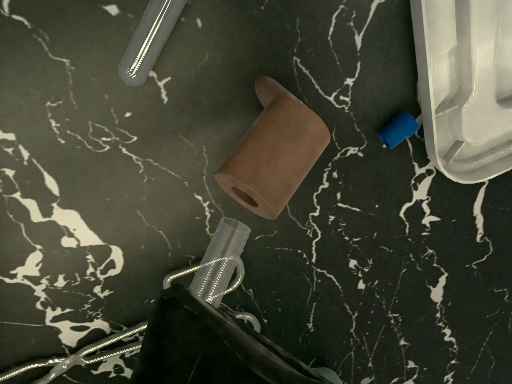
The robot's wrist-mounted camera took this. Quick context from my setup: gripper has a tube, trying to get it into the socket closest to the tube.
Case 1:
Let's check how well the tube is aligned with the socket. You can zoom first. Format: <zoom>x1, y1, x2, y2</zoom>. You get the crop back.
<zoom>130, 180, 310, 360</zoom>
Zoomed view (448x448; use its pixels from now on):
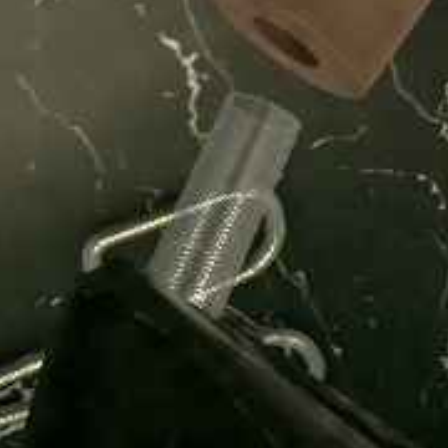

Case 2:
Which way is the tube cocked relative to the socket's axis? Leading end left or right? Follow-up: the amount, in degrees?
11° left

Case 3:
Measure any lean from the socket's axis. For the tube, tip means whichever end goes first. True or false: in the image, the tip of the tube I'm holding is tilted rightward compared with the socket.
False

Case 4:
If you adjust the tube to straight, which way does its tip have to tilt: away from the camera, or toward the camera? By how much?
Toward the camera, 7 degrees

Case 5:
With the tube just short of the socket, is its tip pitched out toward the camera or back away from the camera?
Back away from the camera

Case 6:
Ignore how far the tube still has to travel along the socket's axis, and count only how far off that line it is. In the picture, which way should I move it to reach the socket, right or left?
left

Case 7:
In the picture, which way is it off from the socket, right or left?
right

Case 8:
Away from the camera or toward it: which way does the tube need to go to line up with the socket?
away
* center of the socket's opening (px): x=285, y=42
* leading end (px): x=263, y=112
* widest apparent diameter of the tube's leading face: 80 px
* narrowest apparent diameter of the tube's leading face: 23 px
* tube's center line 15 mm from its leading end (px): x=223, y=202
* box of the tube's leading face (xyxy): [226, 92, 300, 131]
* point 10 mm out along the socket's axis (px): x=248, y=93
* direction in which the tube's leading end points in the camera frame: [0.37, -0.85, 0.37]
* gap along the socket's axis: 11 mm
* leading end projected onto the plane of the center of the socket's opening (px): x=306, y=53
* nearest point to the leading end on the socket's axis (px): x=242, y=100
